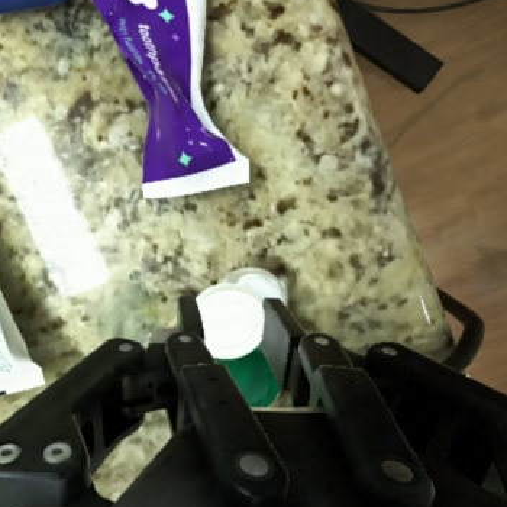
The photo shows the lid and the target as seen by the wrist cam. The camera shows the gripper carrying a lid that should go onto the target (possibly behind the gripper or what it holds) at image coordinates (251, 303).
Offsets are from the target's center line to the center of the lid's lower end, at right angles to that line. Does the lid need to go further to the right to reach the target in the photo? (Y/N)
Y
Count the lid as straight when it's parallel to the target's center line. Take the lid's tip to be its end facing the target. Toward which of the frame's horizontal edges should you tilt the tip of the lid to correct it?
Toward the bottom edge
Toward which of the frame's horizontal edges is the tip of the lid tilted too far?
Toward the top edge
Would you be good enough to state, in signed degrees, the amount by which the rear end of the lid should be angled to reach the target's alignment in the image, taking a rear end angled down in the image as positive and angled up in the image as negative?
-11°
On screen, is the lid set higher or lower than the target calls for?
lower
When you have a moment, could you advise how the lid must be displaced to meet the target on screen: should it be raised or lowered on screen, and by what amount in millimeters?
Raised, 4.7 mm
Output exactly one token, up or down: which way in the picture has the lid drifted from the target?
down
